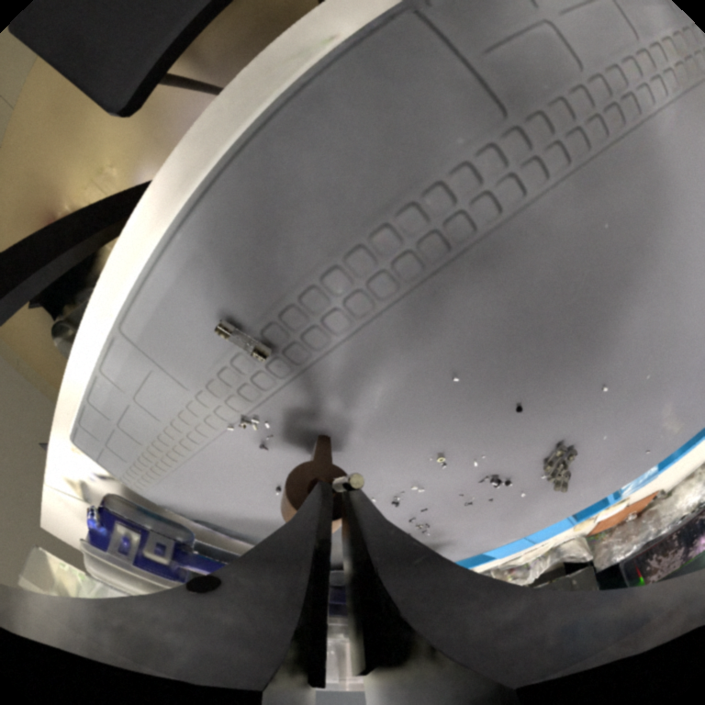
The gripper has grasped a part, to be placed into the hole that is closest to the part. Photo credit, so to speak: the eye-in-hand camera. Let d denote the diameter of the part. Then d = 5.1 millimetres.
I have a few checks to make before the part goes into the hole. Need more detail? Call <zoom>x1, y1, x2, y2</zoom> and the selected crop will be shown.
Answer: <zoom>250, 400, 390, 540</zoom>
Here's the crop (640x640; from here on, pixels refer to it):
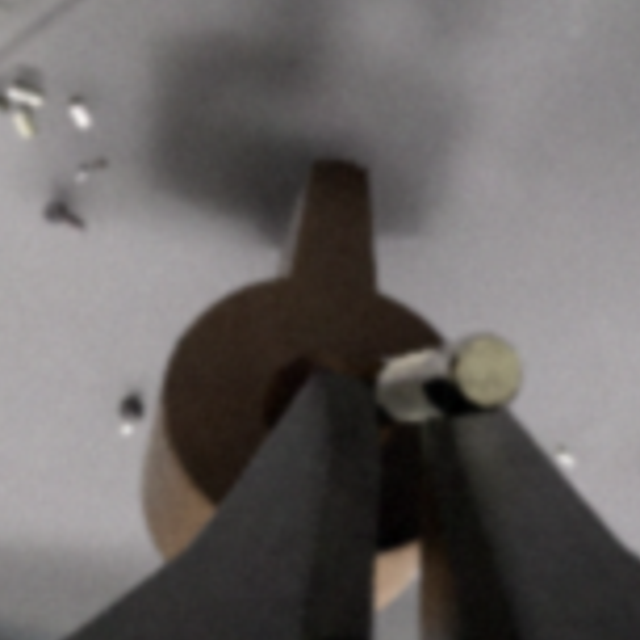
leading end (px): (384, 394)
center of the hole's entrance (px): (327, 410)
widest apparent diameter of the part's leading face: 67 px
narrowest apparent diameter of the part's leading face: 63 px
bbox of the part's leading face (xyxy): [352, 361, 416, 427]
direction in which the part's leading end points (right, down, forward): [-0.39, 0.44, 0.81]
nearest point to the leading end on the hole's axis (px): (356, 345)
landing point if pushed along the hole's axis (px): (352, 457)
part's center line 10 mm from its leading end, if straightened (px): (417, 328)
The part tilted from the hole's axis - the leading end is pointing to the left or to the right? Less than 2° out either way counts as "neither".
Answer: left
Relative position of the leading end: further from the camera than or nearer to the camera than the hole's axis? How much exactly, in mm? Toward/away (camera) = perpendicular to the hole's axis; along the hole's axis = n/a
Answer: 3 mm nearer
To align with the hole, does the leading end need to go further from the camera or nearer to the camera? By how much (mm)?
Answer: 3 mm further
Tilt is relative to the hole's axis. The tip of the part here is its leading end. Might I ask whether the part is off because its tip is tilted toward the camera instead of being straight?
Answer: No
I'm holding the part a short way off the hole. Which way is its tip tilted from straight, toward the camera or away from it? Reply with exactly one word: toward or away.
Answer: away
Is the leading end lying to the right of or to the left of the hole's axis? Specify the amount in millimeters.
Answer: 3 mm right
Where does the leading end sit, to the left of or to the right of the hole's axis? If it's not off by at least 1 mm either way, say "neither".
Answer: right
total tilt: 24.1°
